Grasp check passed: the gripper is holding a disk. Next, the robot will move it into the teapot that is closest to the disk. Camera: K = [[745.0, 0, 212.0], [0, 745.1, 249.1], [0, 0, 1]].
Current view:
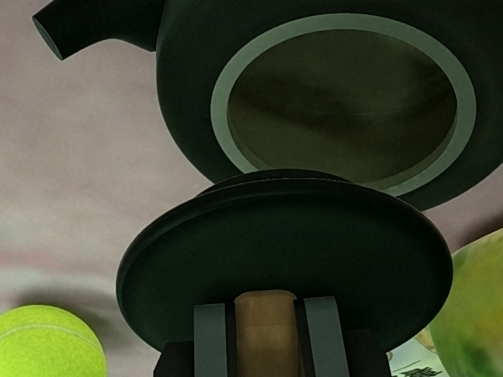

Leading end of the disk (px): (278, 243)
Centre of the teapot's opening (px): (339, 122)
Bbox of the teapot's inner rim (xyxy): [226, 30, 458, 195]
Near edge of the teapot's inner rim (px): (349, 28)
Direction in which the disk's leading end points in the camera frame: [-0.01, -0.80, 0.60]
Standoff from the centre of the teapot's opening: 38 mm
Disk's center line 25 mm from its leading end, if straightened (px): (266, 359)
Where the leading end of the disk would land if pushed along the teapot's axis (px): (292, 105)
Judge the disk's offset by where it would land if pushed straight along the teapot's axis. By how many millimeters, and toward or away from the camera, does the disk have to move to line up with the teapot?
5 mm away from the camera.
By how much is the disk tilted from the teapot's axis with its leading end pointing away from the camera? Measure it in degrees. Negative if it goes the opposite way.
+1
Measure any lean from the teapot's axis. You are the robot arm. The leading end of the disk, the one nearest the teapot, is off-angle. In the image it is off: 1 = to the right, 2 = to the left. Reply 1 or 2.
2
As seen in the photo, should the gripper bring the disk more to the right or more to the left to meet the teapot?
It should bring it more to the right.
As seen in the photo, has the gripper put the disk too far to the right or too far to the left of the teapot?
It has put it too far to the left.
